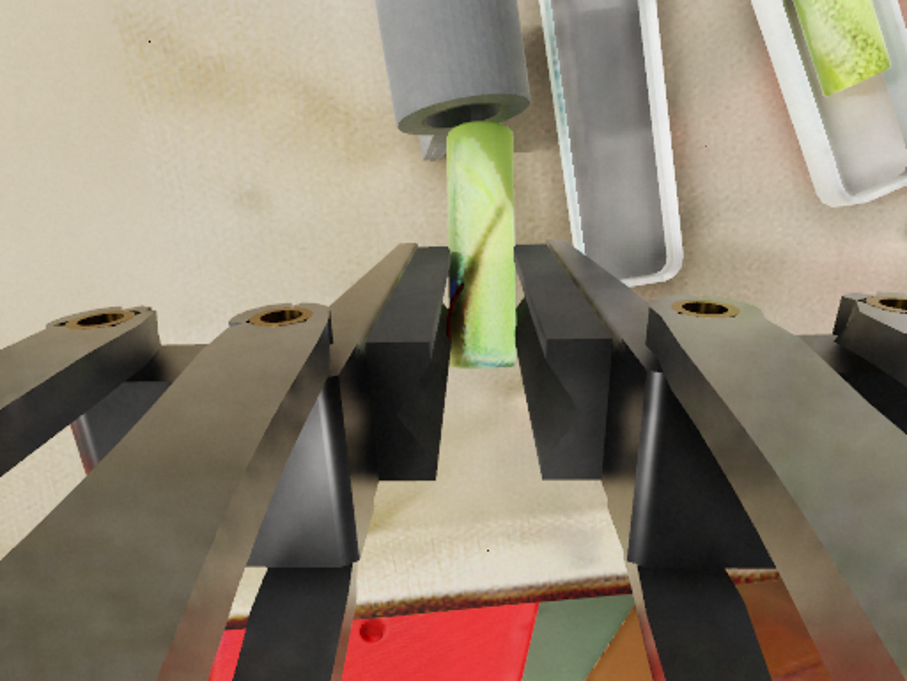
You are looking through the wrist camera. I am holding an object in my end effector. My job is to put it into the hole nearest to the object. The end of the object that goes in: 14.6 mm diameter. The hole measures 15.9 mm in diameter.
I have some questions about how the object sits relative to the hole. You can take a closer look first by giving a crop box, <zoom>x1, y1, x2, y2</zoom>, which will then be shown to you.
<zoom>350, 90, 670, 410</zoom>
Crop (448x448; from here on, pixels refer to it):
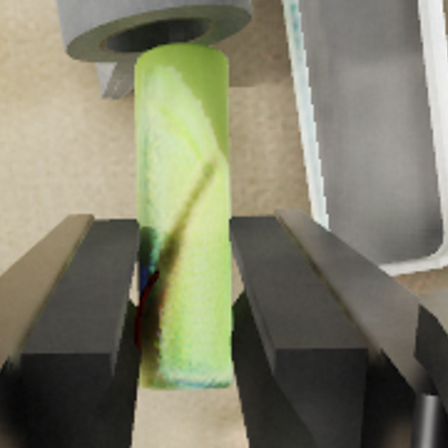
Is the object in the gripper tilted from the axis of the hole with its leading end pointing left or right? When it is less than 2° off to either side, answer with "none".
right
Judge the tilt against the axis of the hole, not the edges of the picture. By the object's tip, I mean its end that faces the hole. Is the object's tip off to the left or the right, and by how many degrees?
The right, 8°
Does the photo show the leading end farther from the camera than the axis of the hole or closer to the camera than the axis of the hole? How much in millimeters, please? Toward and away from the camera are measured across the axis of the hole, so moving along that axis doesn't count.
4.8 mm farther
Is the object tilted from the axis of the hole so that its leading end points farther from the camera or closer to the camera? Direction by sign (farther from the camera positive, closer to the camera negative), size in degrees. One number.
+11
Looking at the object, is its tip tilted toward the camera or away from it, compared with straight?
away
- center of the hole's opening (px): [157, 36]
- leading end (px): [181, 60]
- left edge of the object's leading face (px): [135, 63]
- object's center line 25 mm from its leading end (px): [183, 217]
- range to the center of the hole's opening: 12.3 cm
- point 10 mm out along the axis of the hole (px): [168, 104]
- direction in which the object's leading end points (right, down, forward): [-0.01, -1.00, 0.02]
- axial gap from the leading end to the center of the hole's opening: 3.0 mm
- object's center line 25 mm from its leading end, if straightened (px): [205, 218]
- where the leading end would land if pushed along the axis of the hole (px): [178, 40]
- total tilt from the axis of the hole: 13°
